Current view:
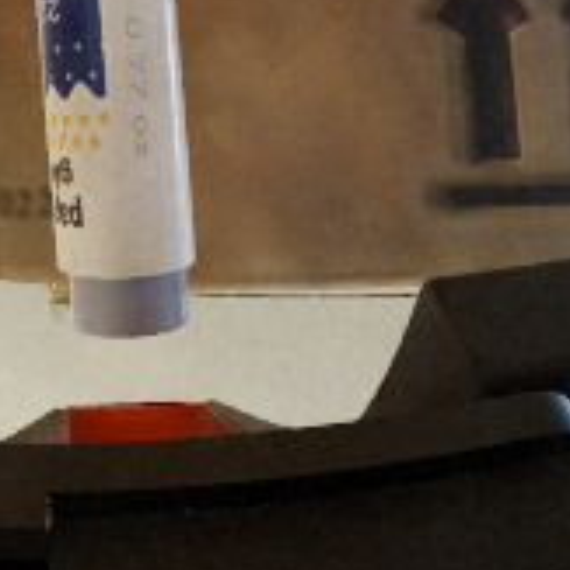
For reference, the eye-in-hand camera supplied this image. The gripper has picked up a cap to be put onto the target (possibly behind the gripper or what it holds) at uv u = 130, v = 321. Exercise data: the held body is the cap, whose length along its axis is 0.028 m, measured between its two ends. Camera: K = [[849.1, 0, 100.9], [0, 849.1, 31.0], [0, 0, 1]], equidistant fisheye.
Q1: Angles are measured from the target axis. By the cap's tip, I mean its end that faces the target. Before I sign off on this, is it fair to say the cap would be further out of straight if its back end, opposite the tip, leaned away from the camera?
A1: No
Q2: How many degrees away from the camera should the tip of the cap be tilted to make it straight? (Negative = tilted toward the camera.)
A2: -20°
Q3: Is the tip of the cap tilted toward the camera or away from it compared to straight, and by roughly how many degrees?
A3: Away from the camera, 20°
